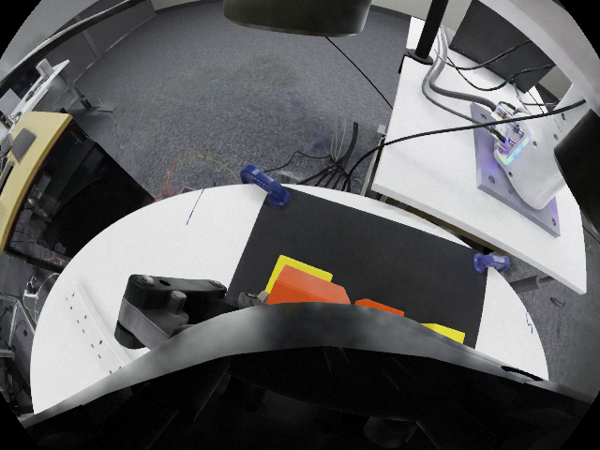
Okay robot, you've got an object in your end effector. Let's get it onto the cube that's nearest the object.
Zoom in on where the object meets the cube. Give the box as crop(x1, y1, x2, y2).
crop(180, 200, 370, 390)
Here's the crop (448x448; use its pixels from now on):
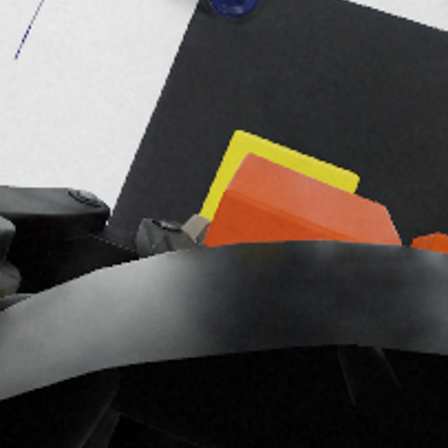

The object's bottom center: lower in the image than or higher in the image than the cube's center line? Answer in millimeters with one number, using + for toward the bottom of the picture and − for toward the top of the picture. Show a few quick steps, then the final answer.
Bottom at (289, 244), cube at (272, 213)
Gap along the axis ≈ 11.5 mm
Pushed straight on, it lands at (289, 245)
Its miss has a component of 31.5 px toward the bottom of the picture
Scale that way ≈ 2.76 px/mm
Offset = 31.5 / 2.76 = 11.4 mm
Answer: 11.4

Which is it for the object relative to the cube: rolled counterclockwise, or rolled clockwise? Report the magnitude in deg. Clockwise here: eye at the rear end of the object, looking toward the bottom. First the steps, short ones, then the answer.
Across its bottom, its midline runs from (220, 216) to (356, 269)
Matched to the cube, that would run from (219, 218) to (357, 268)
So it's rolled about 2° clockwise
Answer: 2° clockwise

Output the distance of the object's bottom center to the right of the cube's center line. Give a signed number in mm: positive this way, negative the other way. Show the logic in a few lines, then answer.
Bottom at (289, 244), cube at (272, 213)
Gap along the axis ≈ 11.5 mm
Pushed straight on, it lands at (289, 245)
Its miss has a component of 16.8 px right
Scale that way ≈ 2.81 px/mm
Offset = 16.8 / 2.81 = 6.0 mm
Answer: 6.0

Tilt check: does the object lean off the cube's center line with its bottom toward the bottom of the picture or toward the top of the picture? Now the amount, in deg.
Unclear from this view: somewhere between 37° up and 3° down. I'd look again from closer, or from another side.

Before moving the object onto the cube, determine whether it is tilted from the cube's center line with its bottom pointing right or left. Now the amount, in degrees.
Unclear from this view: probably between 18° left and 22° right. A closer look or another angle would help.
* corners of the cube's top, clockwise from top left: (235, 127), (360, 174), (312, 302), (183, 250)
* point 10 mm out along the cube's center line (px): (271, 211)
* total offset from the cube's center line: 12.9 mm
